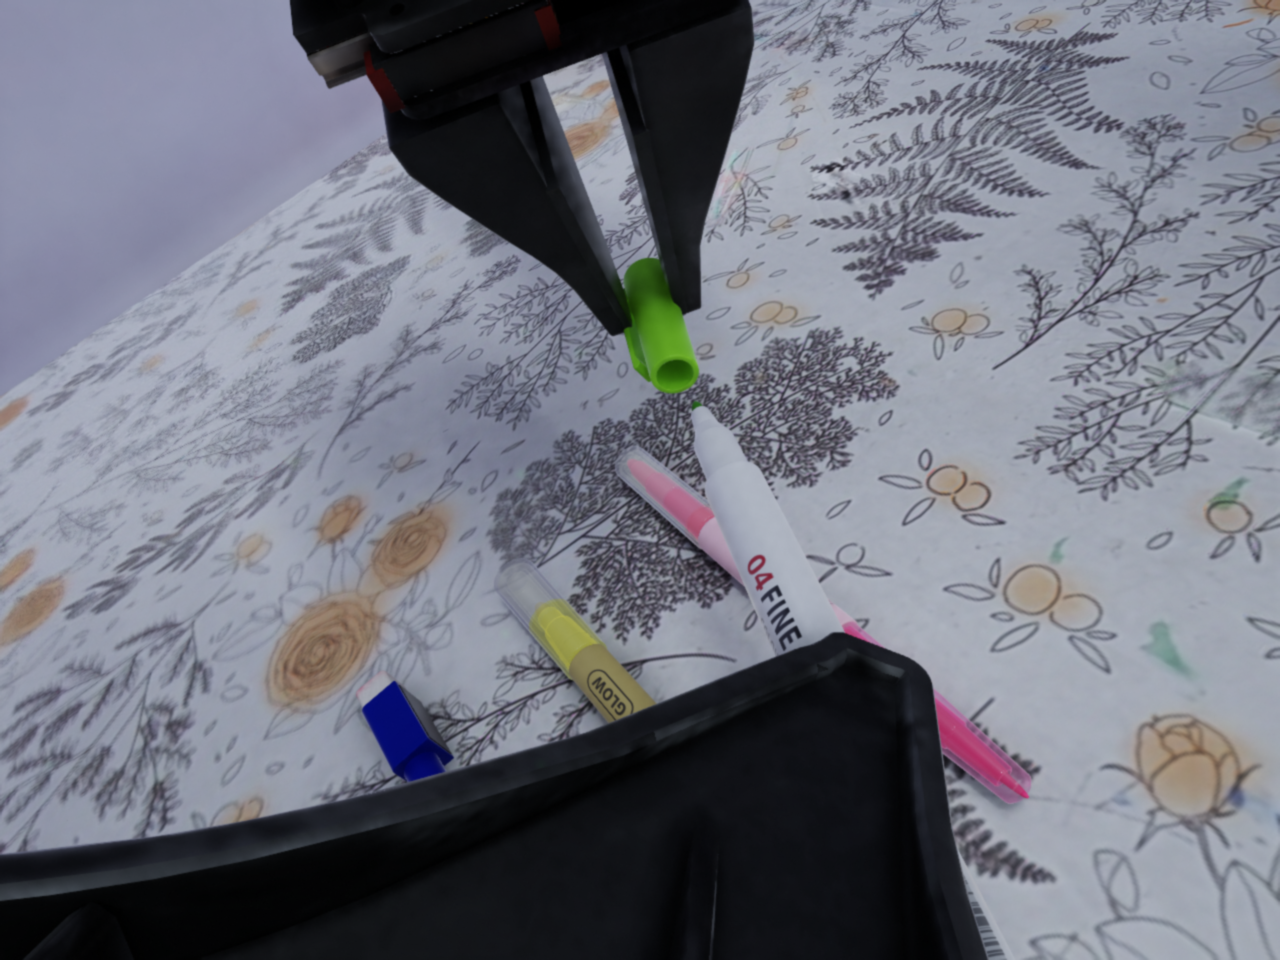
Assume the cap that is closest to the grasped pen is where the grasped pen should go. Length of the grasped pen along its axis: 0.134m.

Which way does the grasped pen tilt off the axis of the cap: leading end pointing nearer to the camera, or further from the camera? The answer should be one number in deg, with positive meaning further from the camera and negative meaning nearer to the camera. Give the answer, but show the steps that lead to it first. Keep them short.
If it were straight, the grasped pen would be seen about 41° from end-on
It's seen about 41° from end-on
Its back end leans 41 - 41 = 0°
Answer: 0

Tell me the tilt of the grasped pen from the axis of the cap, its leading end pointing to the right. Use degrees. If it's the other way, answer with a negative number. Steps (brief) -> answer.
Leading end at (694, 402)
50 mm back along its center line: (789, 601)
If it were straight, that would be at (758, 614)
The difference has a component of 33.1 px to the right
At about 6.78 px/mm, that's 33.1 / 6.78 = 4.9 mm
Its back end leans asin(4.9 / 50) = 6° that way, so its leading end points to the left
Answer: -6

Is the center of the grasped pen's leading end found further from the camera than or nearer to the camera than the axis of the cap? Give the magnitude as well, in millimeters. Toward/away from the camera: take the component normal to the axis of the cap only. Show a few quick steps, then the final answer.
Leading end at (694, 402), cap at (674, 374)
Gap along the axis ≈ 26.3 mm
Pushed straight in, it lands at (671, 324)
Its miss has a component of 49.1 px nearer to the camera
Scale that way ≈ 3.66 px/mm
Offset = 49.1 / 3.66 = 13.4 mm
Answer: 13.4 mm nearer

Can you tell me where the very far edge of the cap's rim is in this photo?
(679, 388)

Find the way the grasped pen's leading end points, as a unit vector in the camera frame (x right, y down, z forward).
[-0.23, -0.66, 0.72]
